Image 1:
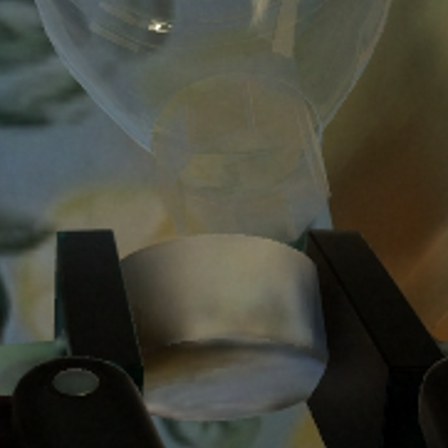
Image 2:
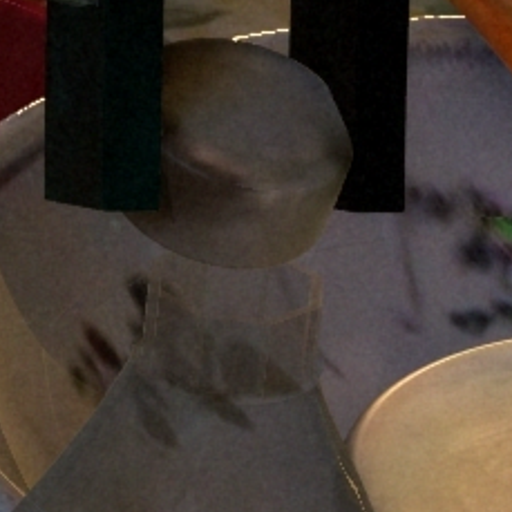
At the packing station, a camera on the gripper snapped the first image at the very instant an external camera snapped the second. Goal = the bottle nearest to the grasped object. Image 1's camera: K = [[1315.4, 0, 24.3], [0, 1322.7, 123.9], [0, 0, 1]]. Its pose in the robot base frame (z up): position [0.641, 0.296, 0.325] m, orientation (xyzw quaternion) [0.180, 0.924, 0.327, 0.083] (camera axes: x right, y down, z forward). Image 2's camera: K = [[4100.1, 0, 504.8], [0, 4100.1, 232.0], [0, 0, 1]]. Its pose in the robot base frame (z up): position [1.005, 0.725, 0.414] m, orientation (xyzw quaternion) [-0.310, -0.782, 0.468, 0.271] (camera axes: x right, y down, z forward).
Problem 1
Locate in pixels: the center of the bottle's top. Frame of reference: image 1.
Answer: (243, 193)
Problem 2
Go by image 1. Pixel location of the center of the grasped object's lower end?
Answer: (208, 280)
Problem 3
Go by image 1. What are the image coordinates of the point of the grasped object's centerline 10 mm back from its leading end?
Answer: (214, 354)
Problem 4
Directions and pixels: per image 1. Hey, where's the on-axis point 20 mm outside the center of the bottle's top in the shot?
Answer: (258, 303)
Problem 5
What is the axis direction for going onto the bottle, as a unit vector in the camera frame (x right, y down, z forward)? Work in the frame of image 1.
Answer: [0.04, -0.63, 0.77]
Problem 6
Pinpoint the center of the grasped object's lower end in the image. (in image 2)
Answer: (213, 193)
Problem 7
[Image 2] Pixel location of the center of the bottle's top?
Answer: (236, 282)
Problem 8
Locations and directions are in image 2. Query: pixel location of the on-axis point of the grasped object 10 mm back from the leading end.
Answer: (235, 133)
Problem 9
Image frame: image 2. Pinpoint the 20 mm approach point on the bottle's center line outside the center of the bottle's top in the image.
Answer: (253, 135)
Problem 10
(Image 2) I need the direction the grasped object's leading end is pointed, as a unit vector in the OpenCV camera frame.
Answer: [-0.30, 0.72, 0.63]
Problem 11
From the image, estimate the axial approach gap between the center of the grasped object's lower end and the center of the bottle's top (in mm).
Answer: 13.8 mm
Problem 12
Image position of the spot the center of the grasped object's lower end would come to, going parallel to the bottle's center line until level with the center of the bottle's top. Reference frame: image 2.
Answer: (202, 295)
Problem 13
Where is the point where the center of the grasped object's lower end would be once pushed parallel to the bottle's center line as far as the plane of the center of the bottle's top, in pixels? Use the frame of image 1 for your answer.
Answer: (200, 206)
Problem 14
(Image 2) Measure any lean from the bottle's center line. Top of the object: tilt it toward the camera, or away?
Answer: Away
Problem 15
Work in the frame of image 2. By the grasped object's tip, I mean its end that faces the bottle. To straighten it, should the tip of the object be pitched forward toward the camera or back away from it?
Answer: The tip should be pitched forward toward the camera.
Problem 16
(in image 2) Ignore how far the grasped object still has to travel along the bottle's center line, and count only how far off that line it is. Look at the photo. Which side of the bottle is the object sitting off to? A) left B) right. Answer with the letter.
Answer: A
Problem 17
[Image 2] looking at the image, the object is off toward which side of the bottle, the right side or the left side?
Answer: the left side
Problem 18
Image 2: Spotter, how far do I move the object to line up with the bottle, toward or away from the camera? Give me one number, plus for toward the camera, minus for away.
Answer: -4.7 mm
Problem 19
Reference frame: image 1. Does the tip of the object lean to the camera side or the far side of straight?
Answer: It leans to the camera side, by 18.6°.
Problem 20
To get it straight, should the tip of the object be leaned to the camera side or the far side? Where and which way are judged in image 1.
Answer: Lean it 18.6° to the far side.
